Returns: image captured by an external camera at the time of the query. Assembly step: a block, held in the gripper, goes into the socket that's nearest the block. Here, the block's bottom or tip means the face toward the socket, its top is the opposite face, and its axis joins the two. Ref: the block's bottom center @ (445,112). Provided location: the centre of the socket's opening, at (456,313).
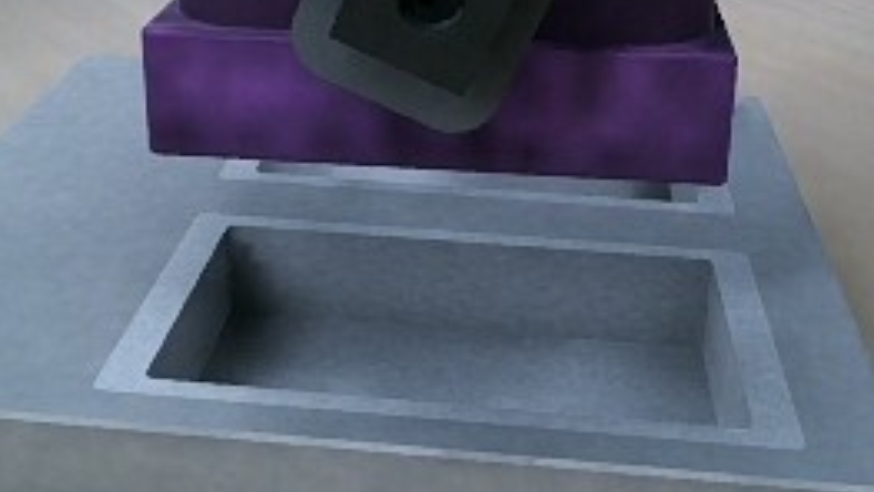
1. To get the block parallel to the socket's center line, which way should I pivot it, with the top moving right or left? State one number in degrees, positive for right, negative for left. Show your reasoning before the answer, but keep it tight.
Bottom at (445,112)
10 mm back along its center line: (446,34)
If it were straight, that would be at (448,34)
The difference has a component of 1.8 px left
At about 8.5 px/mm, that's 1.8 / 8.5 = 0.2 mm
Its top leans asin(0.2 / 10) = 1° that way, so its bottom points right
=> 1

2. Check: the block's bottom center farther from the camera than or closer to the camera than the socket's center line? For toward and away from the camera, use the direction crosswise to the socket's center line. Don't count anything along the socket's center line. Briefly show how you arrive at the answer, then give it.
Bottom at (445,112), socket at (456,313)
Gap along the axis ≈ 22.5 mm
Pushed straight in, it lands at (439,277)
Its miss has a component of 34.9 px farther from the camera
Scale that way ≈ 4.51 px/mm
Offset = 34.9 / 4.51 = 7.7 mm
=> farther

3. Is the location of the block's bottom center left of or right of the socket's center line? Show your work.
Bottom at (445,112), socket at (456,313)
Gap along the axis ≈ 22.5 mm
Pushed straight in, it lands at (439,277)
Its miss has a component of 17.9 px left
Scale that way ≈ 8.15 px/mm
Offset = 17.9 / 8.15 = 2.2 mm
=> left
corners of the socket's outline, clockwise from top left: (227,223), (712,259), (754,429), (143,378)
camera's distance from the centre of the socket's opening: 14.7 cm
